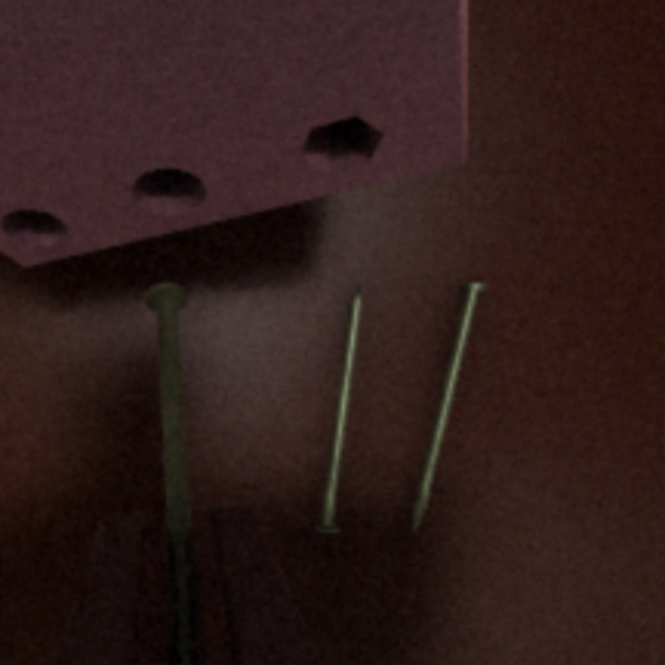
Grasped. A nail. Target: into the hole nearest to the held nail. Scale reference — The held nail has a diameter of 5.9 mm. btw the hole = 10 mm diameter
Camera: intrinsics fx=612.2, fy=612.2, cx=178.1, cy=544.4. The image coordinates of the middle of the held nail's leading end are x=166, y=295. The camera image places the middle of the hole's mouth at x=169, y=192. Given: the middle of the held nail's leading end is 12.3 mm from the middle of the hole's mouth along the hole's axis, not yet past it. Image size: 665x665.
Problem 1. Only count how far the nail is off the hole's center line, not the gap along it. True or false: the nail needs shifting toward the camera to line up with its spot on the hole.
True
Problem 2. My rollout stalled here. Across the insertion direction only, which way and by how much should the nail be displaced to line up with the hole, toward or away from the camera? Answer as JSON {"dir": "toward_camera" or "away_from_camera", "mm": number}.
{"dir": "toward_camera", "mm": 4.0}
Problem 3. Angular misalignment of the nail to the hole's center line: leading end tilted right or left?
left
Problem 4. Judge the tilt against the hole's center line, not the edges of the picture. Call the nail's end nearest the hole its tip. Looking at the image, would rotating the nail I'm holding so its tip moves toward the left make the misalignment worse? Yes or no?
Yes
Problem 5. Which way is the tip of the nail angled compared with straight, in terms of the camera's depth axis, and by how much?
Away from the camera, 10°
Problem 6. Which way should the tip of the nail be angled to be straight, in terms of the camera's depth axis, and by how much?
Toward the camera, 10°
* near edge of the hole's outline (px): x=170, y=168
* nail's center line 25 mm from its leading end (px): x=175, y=464
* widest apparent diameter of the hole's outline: 75 px
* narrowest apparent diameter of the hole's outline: 45 px
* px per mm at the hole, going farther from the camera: 4.5
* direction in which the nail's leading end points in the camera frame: [-0.05, -0.98, 0.20]
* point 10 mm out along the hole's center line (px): x=167, y=265
